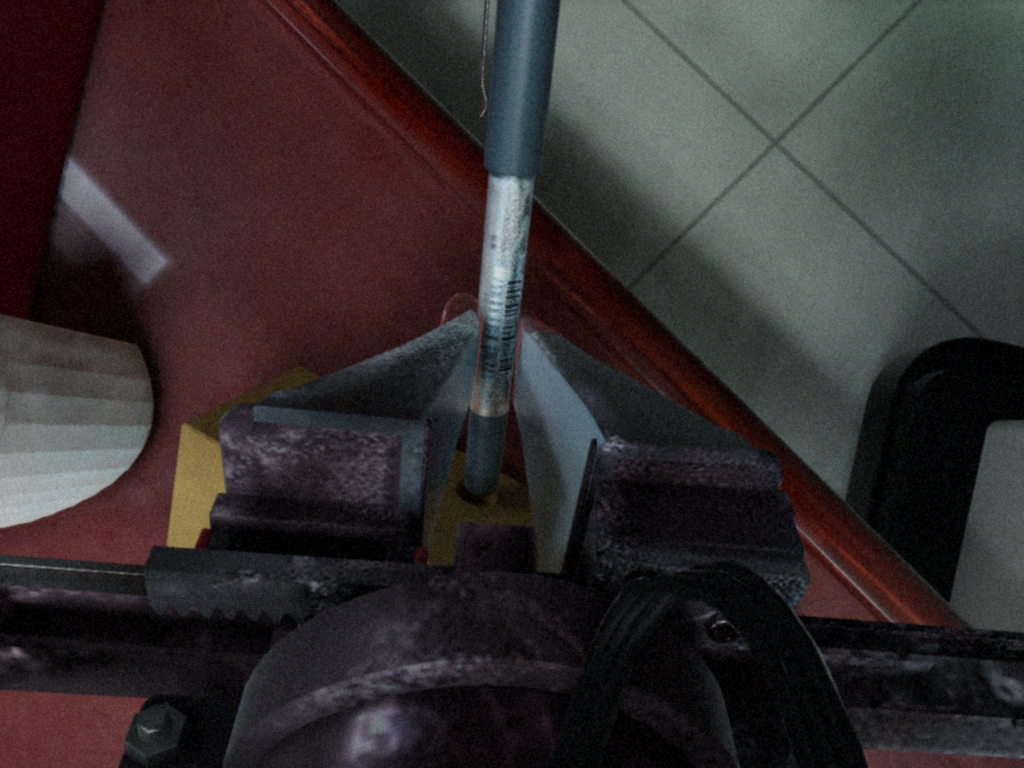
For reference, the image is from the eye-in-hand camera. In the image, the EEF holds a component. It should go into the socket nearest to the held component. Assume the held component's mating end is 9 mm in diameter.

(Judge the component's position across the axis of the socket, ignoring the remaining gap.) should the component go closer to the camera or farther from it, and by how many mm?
farther from the camera, 3.9 mm

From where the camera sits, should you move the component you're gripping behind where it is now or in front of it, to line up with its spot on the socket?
Behind

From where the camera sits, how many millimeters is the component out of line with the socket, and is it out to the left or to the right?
0.8 mm, to the right

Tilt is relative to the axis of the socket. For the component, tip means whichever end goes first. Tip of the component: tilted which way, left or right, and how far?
11° to the right

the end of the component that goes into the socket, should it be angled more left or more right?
left
